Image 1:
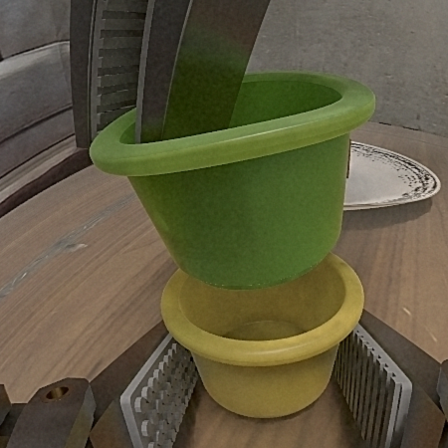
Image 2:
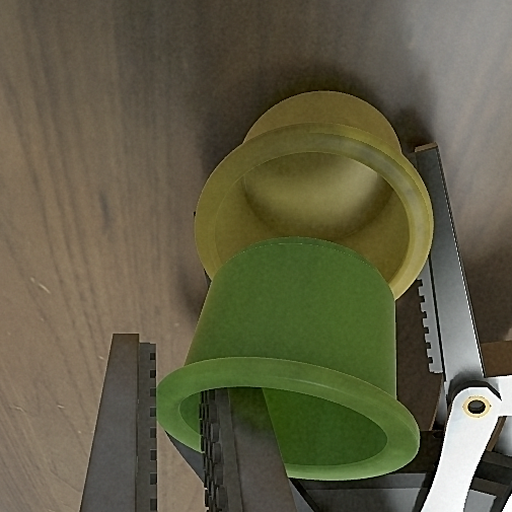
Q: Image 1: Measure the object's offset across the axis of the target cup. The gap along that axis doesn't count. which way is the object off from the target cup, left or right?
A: left

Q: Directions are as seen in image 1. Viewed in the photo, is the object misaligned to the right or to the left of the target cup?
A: Left

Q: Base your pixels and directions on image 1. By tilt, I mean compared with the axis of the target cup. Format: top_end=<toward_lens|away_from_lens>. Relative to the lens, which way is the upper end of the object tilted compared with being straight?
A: top_end=toward_lens

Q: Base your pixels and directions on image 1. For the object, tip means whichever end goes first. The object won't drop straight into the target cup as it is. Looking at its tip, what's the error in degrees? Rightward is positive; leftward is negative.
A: +6°

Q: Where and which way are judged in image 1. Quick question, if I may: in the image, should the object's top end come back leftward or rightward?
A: It should come back 6° rightward.

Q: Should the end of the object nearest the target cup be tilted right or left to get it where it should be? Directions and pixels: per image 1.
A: left

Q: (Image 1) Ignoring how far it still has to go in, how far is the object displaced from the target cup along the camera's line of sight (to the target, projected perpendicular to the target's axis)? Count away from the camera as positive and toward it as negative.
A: -1.8 mm

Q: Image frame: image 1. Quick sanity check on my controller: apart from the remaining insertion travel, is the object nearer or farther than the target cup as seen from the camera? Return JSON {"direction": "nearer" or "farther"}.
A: {"direction": "nearer"}
